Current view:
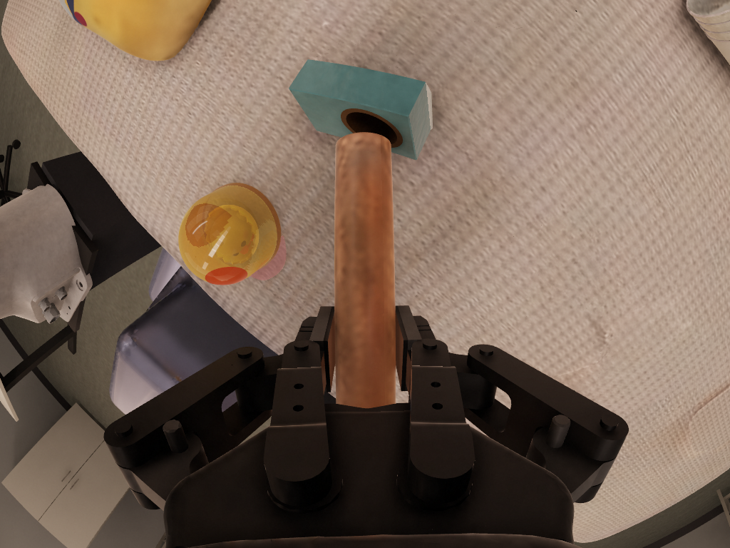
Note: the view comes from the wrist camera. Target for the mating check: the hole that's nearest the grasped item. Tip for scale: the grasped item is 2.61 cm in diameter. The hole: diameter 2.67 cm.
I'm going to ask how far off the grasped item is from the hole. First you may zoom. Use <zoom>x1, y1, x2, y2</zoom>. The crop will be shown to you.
<zoom>170, 40, 480, 350</zoom>
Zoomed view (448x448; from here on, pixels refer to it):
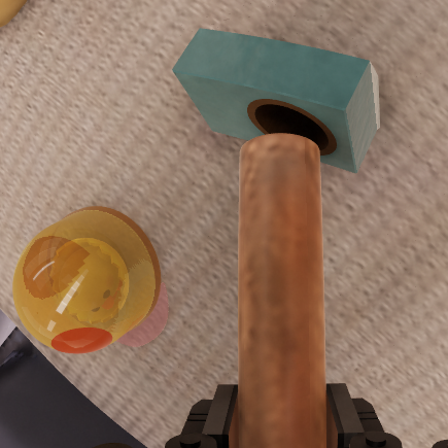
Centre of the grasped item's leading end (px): (279, 150)
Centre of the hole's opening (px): (291, 128)
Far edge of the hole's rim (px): (284, 142)
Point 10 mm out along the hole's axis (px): (278, 152)
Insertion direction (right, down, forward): [0.42, -0.91, 0.06]
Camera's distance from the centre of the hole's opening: 17.1 cm
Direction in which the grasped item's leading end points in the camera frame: [-0.01, -1.00, 0.09]
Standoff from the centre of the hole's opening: 9.1 mm
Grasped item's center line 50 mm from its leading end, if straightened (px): (212, 287)
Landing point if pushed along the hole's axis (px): (291, 129)
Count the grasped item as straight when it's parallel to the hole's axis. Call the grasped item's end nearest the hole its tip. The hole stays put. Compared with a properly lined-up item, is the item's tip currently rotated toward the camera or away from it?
The tip is rotated 7° away from the camera.
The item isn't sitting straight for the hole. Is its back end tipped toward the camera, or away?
Toward
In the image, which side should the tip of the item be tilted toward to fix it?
Right
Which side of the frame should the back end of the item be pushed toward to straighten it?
Left
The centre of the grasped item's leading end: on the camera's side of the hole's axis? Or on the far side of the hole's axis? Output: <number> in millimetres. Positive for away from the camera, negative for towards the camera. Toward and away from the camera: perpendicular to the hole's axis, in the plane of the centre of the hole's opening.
0.4
